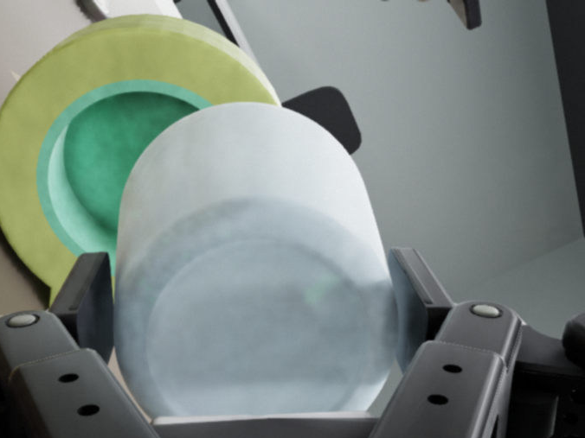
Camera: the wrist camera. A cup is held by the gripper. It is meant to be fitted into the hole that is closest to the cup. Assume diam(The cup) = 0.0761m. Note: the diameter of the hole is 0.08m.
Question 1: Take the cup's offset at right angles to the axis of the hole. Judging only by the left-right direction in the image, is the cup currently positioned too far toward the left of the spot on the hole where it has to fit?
No
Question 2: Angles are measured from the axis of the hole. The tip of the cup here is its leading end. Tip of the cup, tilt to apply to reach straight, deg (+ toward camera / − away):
6.8°
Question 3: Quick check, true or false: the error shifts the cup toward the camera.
True
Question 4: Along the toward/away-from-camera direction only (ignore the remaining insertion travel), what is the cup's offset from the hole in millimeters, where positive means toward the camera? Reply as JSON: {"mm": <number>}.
{"mm": 21.3}
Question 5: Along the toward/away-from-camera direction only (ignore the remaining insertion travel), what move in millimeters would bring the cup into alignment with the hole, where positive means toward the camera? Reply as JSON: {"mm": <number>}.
{"mm": -21.3}
